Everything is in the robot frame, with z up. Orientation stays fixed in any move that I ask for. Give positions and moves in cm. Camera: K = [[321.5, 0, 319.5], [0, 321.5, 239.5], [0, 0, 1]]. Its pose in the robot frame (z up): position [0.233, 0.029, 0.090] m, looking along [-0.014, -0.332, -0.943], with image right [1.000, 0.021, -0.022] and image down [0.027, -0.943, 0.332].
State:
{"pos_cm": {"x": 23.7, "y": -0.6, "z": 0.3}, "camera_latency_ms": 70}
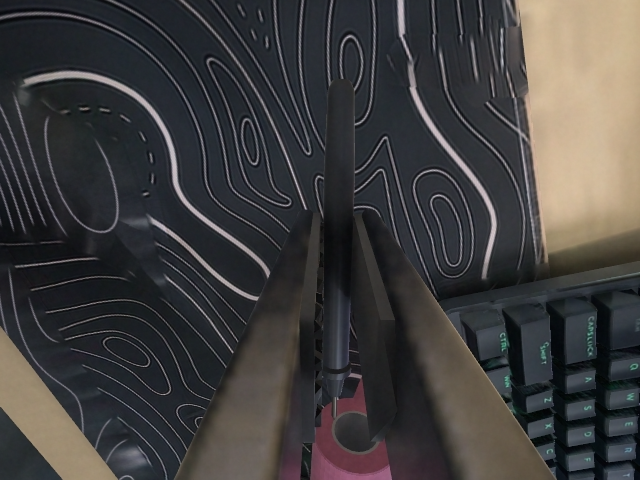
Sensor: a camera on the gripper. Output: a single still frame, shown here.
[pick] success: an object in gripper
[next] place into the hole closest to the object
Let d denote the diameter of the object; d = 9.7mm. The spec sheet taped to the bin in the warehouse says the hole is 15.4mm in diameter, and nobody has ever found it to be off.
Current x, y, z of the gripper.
{"x": 23.7, "y": -0.6, "z": 0.3}
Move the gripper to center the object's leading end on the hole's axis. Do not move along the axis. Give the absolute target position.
{"x": 24.6, "y": -0.6, "z": -0.5}
